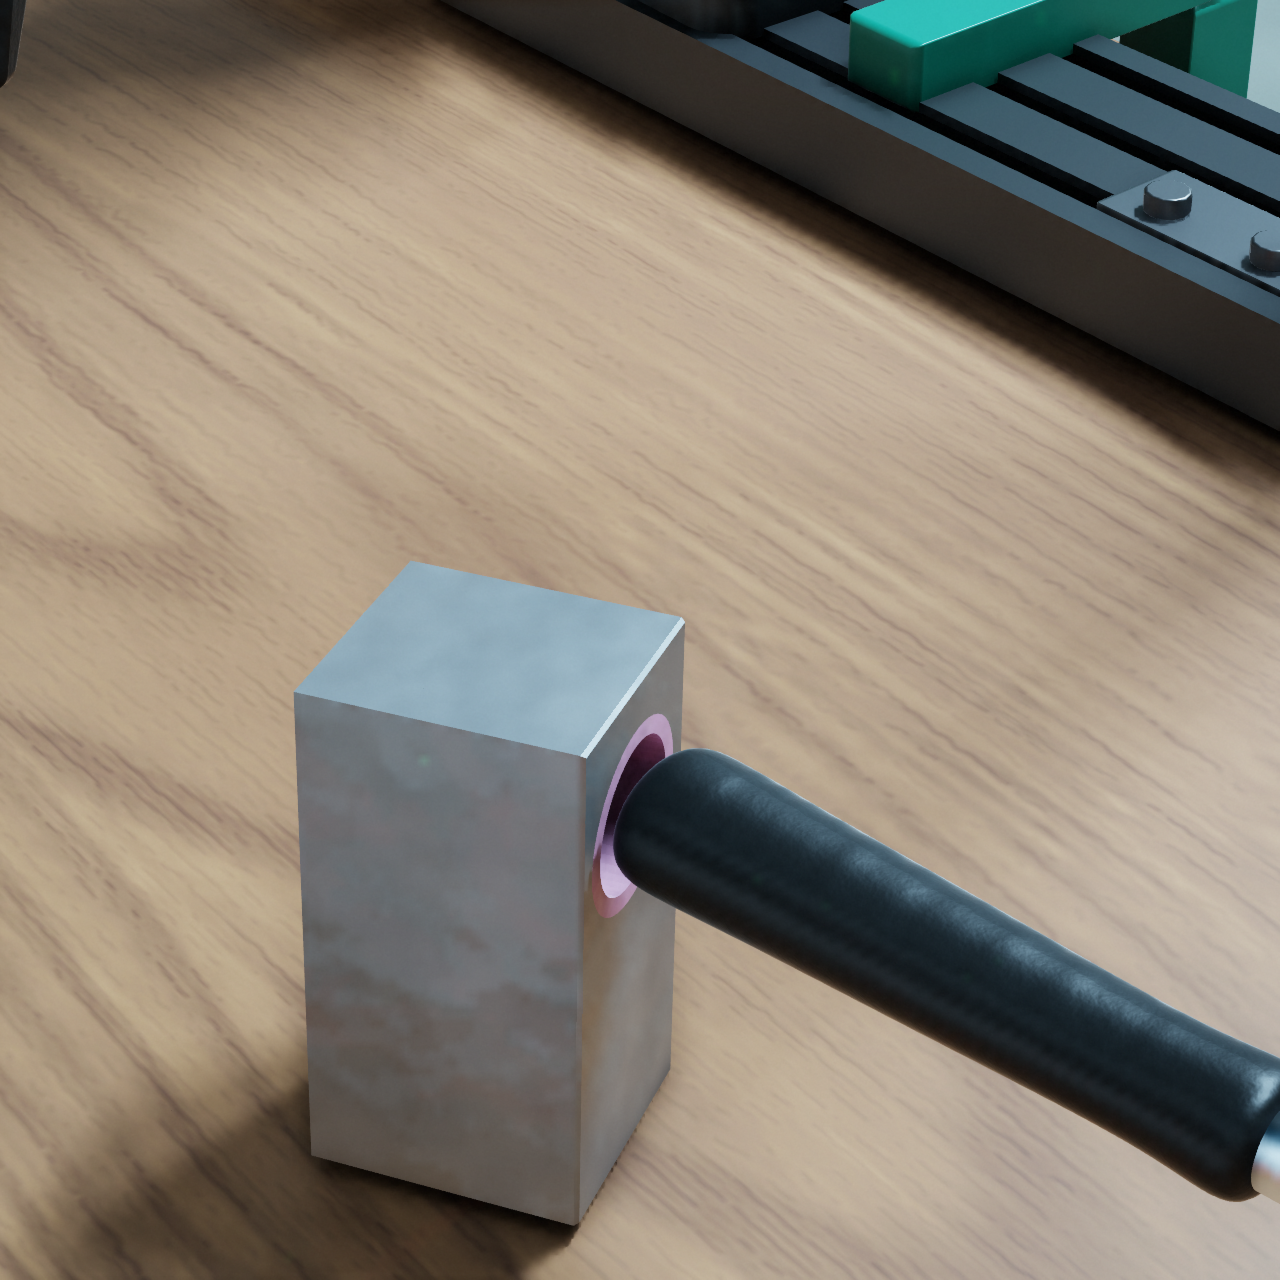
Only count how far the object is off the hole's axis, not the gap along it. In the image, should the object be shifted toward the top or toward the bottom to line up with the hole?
Toward the bottom

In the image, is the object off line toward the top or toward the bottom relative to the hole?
Toward the top

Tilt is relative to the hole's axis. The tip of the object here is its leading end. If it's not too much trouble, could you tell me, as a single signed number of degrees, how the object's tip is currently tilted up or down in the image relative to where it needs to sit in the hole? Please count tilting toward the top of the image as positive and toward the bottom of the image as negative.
+13°

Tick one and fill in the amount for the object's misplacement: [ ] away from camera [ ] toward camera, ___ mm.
Toward camera, 4.4 mm

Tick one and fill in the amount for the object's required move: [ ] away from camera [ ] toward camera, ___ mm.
Away from camera, 4.4 mm

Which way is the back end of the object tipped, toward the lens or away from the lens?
Toward the lens

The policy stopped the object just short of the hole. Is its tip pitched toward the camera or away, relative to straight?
Its tip is pitched away from the camera.

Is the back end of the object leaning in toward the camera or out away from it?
toward
